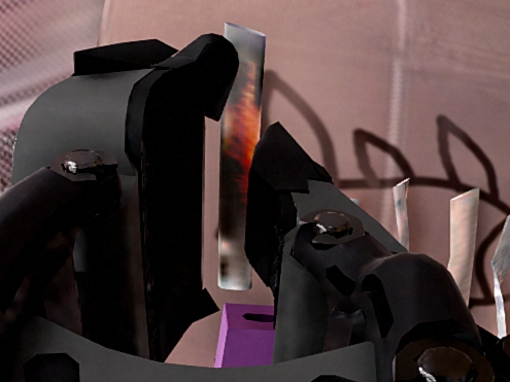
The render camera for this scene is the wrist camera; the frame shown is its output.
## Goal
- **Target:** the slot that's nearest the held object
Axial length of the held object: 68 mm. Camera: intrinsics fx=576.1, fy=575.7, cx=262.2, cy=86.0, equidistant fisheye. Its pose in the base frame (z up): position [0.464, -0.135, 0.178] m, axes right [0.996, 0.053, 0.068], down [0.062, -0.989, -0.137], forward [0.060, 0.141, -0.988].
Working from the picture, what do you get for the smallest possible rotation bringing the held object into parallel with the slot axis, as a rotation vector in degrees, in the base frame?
[-6, 3, -5]
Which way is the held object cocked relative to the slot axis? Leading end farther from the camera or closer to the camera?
Farther
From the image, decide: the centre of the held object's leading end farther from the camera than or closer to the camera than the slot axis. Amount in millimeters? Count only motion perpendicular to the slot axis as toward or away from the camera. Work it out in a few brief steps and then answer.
Leading end at x=235, y=287, slot at x=260, y=317
Gap along the axis ≈ 8.6 mm
Pushed straight in, it lands at x=230, y=314
Its miss has a component of 1.7 px closer to the camera
Scale that way ≈ 2.2 px/mm
Offset = 1.7 / 2.2 = 0.8 mm
Answer: Closer, 0.8 mm
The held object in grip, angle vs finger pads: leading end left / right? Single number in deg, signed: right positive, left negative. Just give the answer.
-1
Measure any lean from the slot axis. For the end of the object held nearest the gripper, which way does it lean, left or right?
left
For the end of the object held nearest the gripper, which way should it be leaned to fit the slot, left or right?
right
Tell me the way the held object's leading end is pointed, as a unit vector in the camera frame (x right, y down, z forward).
[-0.06, 0.94, 0.34]
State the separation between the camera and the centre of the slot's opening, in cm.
15.5 cm
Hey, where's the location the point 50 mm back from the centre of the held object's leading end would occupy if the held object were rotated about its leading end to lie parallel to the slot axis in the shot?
x=265, y=100
